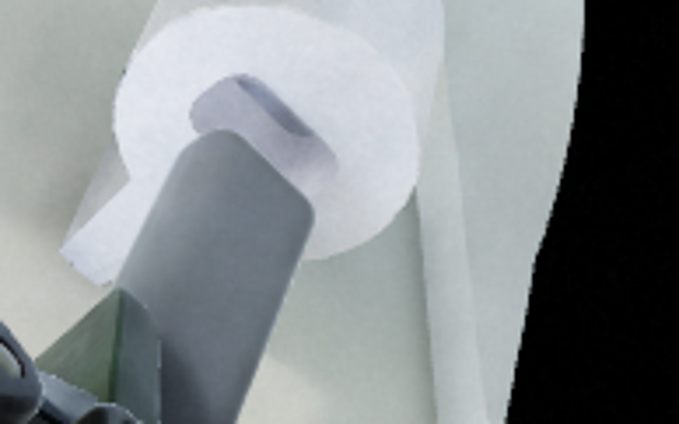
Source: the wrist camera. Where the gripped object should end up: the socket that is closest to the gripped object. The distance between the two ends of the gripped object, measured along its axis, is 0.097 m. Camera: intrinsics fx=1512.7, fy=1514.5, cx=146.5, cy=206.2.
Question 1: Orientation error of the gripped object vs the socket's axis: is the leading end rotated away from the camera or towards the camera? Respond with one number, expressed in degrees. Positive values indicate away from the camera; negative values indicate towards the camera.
-9.1
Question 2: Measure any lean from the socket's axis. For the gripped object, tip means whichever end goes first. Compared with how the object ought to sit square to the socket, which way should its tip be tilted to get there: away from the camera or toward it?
Away from the camera
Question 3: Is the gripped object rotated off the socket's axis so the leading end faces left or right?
right
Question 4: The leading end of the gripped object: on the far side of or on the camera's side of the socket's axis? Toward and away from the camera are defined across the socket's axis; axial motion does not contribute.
camera's side
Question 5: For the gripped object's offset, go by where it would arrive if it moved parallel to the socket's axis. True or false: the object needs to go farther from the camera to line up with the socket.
True
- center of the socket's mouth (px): [263, 141]
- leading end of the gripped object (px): [253, 172]
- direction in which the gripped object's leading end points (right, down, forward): [0.34, -0.68, 0.65]
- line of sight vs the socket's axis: 36.0 degrees
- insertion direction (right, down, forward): [0.24, -0.59, 0.77]
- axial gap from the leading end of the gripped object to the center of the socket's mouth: 11 mm
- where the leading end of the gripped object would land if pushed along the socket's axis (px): [266, 134]
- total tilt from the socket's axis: 10.0 degrees
